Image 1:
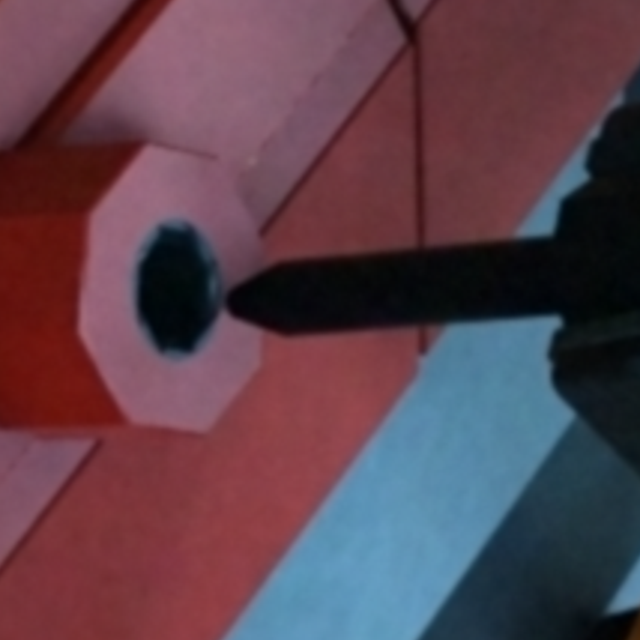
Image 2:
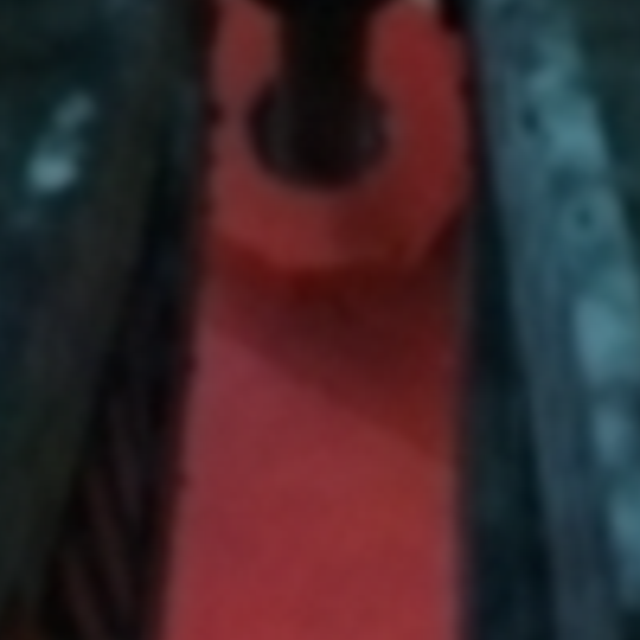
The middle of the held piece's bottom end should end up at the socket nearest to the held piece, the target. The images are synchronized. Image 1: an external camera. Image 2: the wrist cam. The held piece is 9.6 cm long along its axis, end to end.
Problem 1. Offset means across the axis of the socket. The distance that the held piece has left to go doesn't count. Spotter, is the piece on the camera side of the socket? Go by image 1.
No

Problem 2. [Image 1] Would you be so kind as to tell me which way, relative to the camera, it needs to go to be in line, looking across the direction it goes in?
Toward the camera

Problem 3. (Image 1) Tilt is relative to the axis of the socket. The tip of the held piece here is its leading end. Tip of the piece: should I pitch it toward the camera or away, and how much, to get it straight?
Toward, 8°

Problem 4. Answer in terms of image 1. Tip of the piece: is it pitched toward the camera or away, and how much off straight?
Away, 8°

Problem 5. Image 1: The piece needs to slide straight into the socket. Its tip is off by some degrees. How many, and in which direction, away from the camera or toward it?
8 degrees, away from the camera.

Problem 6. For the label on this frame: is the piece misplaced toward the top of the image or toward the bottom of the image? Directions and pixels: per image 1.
Bottom

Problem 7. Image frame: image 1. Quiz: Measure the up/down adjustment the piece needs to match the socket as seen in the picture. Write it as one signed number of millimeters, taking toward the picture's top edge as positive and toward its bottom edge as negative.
+1.2 mm

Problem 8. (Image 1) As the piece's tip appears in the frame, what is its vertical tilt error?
Tip tilted down

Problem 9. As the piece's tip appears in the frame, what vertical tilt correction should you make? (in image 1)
Tip tilted up

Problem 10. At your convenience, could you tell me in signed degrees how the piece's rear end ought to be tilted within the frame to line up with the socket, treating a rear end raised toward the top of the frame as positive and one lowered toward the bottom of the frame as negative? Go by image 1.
-2°
